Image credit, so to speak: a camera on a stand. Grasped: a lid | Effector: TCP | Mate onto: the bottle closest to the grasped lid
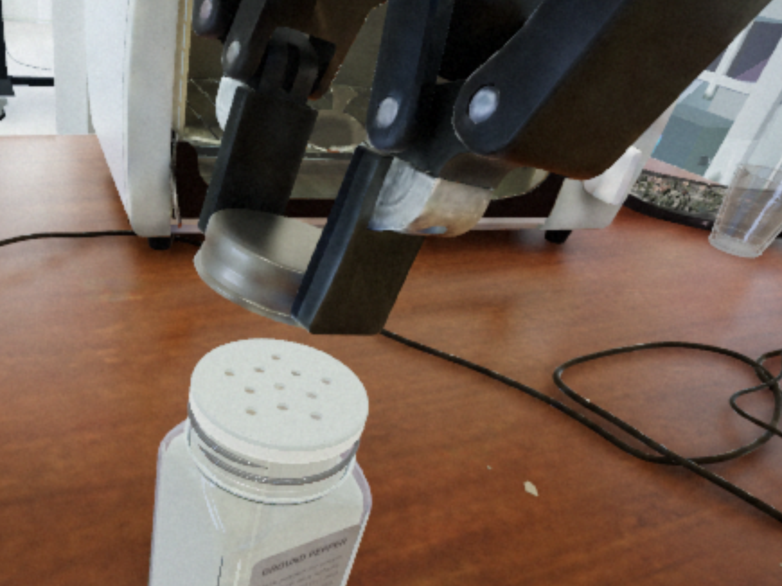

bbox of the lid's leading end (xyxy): [192, 249, 367, 333]
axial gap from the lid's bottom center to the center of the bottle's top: 10.7 mm
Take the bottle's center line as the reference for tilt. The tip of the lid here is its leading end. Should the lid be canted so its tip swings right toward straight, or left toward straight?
Right
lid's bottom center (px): (280, 287)
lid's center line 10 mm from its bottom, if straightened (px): (287, 250)
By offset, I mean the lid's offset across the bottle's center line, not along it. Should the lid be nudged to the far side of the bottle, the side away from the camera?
No
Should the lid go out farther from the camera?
No
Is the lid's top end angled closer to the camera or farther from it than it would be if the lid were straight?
It's angled farther from the camera.
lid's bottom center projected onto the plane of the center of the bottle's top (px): (274, 324)
